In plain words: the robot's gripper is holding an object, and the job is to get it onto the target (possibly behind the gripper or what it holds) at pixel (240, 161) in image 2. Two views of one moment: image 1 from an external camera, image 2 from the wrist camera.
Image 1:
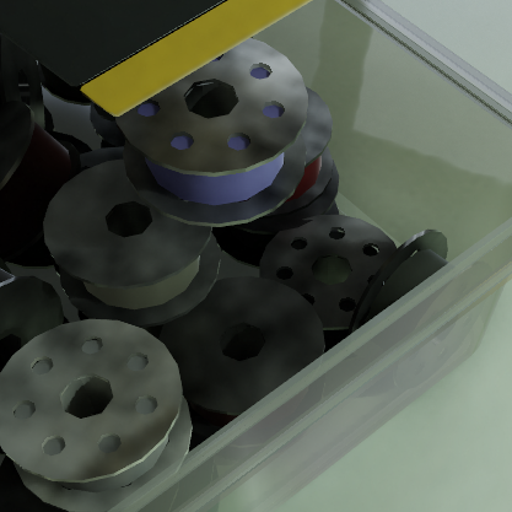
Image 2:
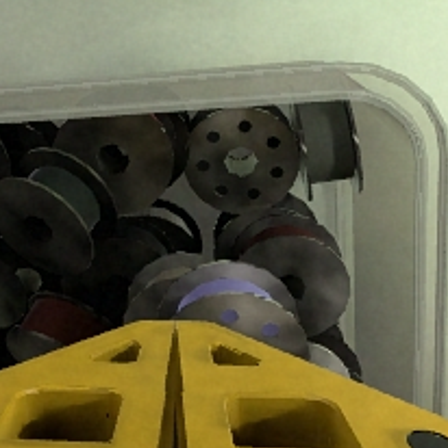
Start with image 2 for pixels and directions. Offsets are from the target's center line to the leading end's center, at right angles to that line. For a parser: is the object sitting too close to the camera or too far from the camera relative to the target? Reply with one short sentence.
It is too far from the camera.
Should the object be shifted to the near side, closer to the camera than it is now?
Yes
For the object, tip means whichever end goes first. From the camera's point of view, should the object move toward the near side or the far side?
Toward the near side.
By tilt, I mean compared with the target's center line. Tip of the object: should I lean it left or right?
Right.
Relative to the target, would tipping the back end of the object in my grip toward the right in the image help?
No
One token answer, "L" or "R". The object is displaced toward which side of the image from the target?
L
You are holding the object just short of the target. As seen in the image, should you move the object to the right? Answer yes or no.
Yes
